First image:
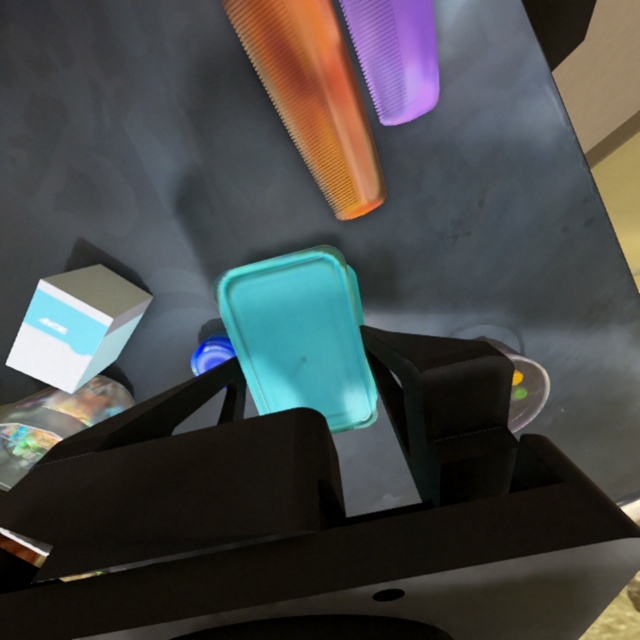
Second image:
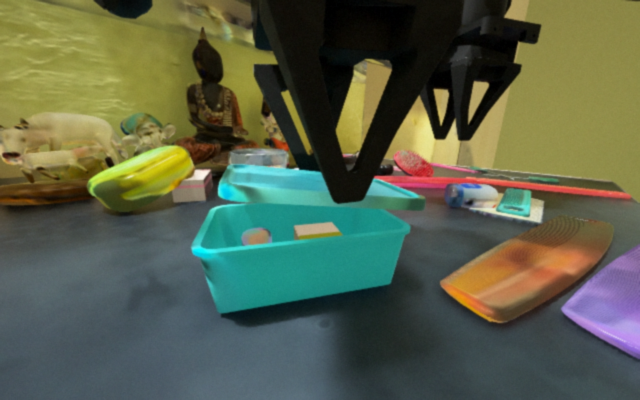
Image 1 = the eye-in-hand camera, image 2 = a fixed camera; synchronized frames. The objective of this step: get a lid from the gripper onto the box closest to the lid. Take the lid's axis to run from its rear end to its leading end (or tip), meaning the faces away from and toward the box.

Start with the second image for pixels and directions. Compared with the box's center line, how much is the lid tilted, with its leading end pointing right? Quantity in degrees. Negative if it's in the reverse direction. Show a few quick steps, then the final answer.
Leading end at (319, 189)
10 mm back along its center line: (322, 173)
If it were straight, that would be at (320, 173)
The difference has a component of 2.0 px right
At about 1.68 px/mm, that's 2.0 / 1.68 = 1.2 mm
Its rear end leans asin(1.2 / 10) = 7° that way, so its leading end points left
Answer: -7
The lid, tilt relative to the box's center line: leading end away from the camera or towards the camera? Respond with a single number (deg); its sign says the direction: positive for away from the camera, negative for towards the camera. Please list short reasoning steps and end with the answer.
If it were straight, the lid would be seen about 76° from end-on
It's seen about 78° from end-on
Its rear end leans 78 - 76 = 2° away from the camera, so its leading end points towards the camera
Answer: -2
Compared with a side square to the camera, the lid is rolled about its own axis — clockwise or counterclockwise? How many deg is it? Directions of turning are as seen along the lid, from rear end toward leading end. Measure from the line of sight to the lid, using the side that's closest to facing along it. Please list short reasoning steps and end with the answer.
Across its leading end, its midline runs from (222, 182) to (396, 195)
Square to the camera, that would run from (230, 177) to (408, 202)
So it's rolled about 18° counterclockwise
Answer: counterclockwise, 18°
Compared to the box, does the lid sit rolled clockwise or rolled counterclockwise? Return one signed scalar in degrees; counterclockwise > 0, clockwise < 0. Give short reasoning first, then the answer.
Across its leading end, its midline runs from (222, 182) to (396, 195)
Matched to the box, that would run from (223, 182) to (397, 195)
So it's rolled about 1° counterclockwise
Answer: 1
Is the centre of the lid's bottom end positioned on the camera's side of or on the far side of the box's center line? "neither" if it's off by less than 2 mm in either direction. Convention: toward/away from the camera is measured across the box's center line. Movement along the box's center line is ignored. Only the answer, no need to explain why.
far side
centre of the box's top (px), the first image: (315, 355)
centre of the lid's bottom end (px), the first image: (302, 353)
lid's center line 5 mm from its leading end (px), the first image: (302, 357)
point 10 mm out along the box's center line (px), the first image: (316, 364)
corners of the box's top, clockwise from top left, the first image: (232, 288), (354, 258), (379, 406), (287, 426)
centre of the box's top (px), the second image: (302, 216)
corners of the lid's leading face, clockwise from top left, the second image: (227, 172), (371, 184), (433, 211), (214, 200)
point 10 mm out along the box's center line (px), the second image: (302, 199)
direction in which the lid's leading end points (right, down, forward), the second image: [-0.14, 0.96, 0.24]
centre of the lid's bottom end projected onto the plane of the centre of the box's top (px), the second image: (319, 211)
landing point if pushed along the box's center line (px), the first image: (303, 341)
